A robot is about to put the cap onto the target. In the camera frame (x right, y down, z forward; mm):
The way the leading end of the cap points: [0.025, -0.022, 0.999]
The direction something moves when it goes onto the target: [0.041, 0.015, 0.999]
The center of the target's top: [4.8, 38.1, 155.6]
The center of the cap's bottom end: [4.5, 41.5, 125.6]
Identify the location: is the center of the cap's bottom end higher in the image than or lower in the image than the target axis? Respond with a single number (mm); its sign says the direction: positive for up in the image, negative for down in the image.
-3.9

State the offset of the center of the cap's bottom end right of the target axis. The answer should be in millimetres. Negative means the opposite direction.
0.9

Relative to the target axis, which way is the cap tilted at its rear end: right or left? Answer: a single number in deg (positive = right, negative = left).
1

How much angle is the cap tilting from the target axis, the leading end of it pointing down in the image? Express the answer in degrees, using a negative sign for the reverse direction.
-2
